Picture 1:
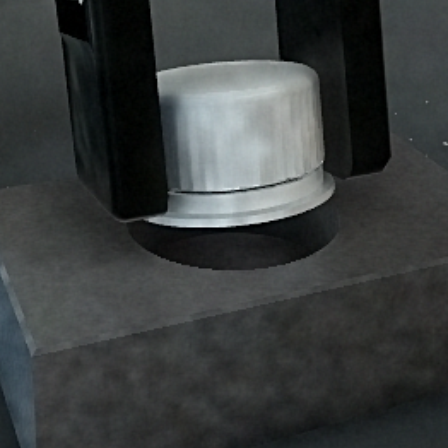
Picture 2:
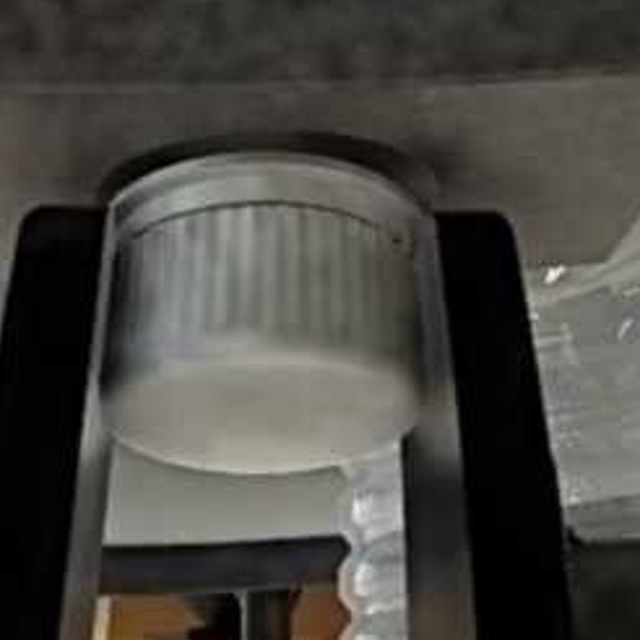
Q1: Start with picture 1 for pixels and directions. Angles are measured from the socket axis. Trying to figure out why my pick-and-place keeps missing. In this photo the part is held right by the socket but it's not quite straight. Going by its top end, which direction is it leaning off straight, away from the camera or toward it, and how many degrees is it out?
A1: Away from the camera, 9°
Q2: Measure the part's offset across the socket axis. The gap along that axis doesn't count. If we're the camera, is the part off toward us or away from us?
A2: toward us
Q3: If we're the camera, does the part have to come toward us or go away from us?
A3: away from us
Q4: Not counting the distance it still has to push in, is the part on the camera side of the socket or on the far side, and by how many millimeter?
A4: On the camera side, 0.7 mm.
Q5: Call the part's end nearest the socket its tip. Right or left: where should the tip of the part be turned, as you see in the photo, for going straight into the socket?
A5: left
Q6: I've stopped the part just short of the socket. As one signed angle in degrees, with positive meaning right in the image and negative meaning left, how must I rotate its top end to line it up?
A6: 5°
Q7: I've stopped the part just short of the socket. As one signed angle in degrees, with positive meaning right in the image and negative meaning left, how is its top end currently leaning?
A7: -5°
